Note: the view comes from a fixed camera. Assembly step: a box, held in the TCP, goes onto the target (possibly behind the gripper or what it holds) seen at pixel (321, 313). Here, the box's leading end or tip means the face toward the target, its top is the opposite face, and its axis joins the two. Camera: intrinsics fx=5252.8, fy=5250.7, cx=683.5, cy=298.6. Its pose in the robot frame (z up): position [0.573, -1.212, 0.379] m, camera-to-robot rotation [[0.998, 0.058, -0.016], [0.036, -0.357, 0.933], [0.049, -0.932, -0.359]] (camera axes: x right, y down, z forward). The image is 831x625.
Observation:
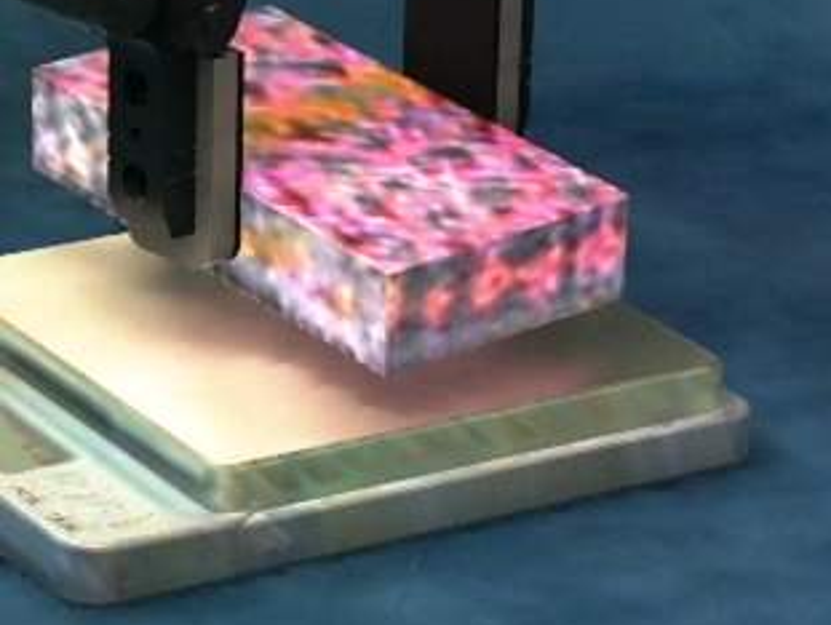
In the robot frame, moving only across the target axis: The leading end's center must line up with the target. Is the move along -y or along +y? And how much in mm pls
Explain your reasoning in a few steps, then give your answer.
Move right ≈ 0.8 mm, along [1.00, 0.09, 0.00]
Move farther from the camera ≈ -4.6 mm, along [-0.09, 1.00, 0.00]
y: 0.8 × 0.09 + -4.6 × 1.0 = -4.5 mm
So: -y, 4.5 mm
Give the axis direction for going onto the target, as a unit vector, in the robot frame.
[0.00, 0.00, -1.00]
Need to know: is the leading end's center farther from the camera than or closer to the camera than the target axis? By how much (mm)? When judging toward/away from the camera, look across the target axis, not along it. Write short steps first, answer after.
Leading end at (318, 232), target at (321, 313)
Gap along the axis ≈ 13.1 mm
Pushed straight on, it lands at (317, 304)
Its miss has a component of 9.8 px farther from the camera
Scale that way ≈ 2.13 px/mm
Offset = 9.8 / 2.13 = 4.6 mm
So: farther, 4.6 mm
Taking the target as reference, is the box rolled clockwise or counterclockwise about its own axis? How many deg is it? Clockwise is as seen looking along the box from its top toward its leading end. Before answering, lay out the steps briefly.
Across its leading end, its midline runs from (139, 132) to (509, 338)
Matched to the target, that would run from (184, 123) to (463, 349)
So it's rolled about 12° counterclockwise
So: counterclockwise, 12 deg
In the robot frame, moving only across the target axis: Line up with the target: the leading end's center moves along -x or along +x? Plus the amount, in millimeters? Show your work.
Move right ≈ 0.8 mm, along [1.00, 0.09, 0.00]
Move farther from the camera ≈ -4.6 mm, along [-0.09, 1.00, 0.00]
x: 0.8 × 1.0 + -4.6 × -0.09 = 1.2 mm
So: +x, 1.2 mm
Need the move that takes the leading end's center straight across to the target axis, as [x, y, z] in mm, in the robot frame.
[1.2, -4.5, 0.0]
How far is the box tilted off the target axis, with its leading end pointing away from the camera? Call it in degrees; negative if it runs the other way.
+4
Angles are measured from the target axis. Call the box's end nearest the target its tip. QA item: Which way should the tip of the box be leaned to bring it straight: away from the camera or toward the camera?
The tip should be leaned 4° toward the camera.
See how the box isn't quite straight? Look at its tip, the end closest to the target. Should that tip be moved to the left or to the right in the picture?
Right
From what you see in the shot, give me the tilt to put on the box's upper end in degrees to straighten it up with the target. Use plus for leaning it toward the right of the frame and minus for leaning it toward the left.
-5°
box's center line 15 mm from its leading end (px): (328, 152)
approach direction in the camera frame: [-0.05, 0.93, 0.36]
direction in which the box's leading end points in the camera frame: [-0.14, 0.90, 0.42]
